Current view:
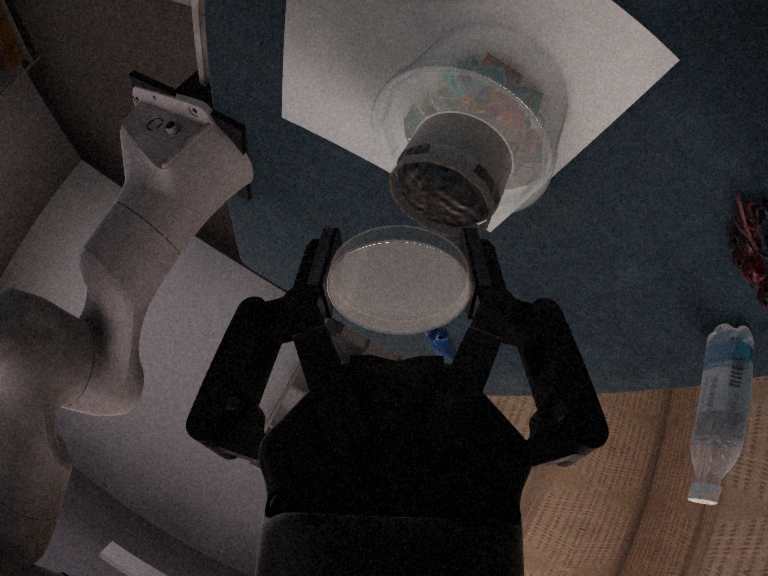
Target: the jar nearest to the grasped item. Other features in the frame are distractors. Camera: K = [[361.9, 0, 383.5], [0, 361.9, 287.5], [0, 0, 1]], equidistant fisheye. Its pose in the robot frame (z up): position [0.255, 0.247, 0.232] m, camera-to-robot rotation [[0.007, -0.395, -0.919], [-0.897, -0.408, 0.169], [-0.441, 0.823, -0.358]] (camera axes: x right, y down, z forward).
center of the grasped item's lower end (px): (399, 280)
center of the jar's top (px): (438, 201)
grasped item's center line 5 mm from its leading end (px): (399, 289)
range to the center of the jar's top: 17.1 cm
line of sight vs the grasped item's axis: 47°
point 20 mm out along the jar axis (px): (421, 233)
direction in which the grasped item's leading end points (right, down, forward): [0.05, -0.75, 0.66]
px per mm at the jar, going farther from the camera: 1.3
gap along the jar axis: 43.6 mm
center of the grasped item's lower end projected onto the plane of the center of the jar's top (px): (438, 204)
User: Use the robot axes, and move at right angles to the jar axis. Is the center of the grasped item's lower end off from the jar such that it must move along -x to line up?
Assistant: no
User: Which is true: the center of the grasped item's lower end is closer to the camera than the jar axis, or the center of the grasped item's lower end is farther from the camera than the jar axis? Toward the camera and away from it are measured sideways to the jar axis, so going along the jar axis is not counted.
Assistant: farther
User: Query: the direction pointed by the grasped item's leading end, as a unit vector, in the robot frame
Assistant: [-0.31, 0.37, -0.87]
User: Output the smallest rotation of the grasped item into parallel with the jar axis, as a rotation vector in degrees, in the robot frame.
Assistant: [-22, -18, 0]
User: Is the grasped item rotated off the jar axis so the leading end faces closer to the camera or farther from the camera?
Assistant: farther
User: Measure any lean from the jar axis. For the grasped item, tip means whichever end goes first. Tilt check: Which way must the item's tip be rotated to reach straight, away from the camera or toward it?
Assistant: The tip must be rotated 22° toward the camera.
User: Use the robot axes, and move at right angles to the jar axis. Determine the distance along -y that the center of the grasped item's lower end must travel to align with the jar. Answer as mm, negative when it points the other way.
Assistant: -0.3
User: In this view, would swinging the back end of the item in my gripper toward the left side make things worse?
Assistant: No
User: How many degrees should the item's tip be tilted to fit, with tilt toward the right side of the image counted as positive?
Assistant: 19°
